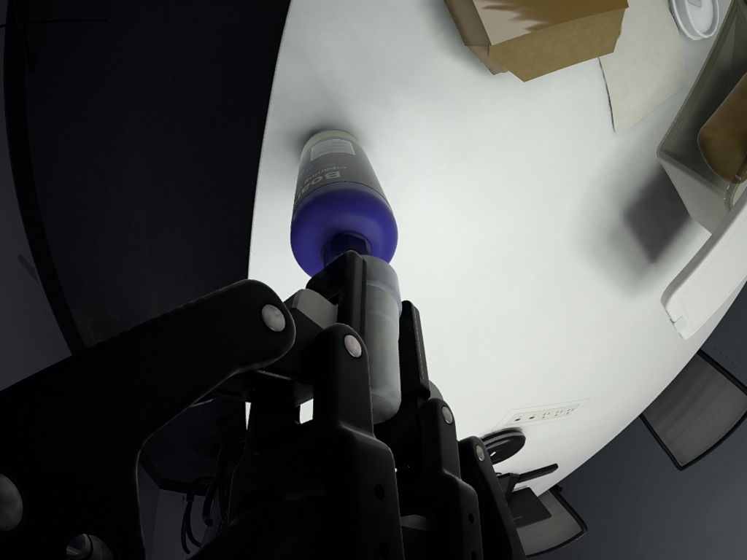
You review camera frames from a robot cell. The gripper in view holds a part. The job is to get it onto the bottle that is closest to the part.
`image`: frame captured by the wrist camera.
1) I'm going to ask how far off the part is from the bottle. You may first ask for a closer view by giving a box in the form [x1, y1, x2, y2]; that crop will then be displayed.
[280, 190, 430, 340]
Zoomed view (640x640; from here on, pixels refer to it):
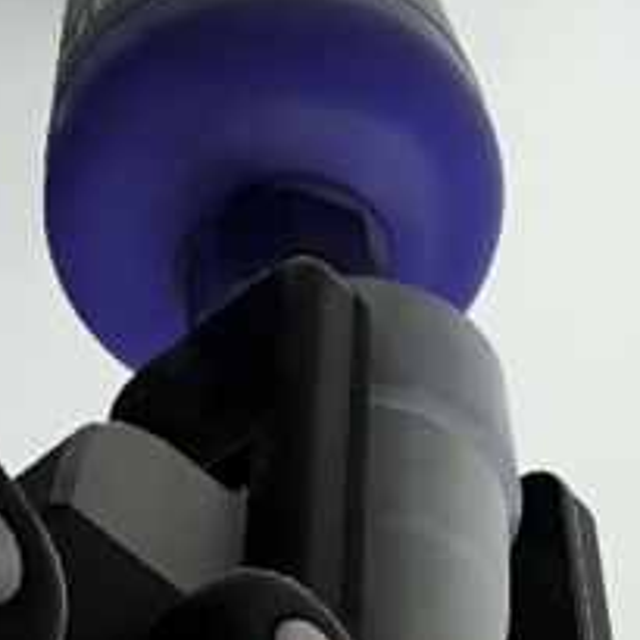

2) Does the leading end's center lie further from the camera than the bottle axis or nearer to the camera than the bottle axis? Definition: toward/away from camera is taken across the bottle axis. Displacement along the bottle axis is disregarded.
Nearer

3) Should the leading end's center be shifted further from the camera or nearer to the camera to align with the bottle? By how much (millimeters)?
Further, 3.5 mm

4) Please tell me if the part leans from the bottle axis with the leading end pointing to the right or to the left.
Right

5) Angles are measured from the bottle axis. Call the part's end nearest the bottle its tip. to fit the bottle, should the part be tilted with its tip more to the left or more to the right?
left

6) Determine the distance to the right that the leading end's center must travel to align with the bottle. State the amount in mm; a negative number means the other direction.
-4.2

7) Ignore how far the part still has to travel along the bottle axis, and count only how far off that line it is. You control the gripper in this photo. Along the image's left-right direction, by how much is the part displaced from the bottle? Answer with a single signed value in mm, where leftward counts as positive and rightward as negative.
-4.2 mm
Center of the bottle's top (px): (296, 337)
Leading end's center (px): (355, 401)
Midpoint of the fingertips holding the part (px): (363, 444)
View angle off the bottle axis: 35°
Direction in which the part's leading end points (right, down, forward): [-0.02, -0.59, 0.80]

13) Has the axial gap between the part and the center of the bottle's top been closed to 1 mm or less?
No
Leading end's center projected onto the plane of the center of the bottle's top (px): (335, 298)
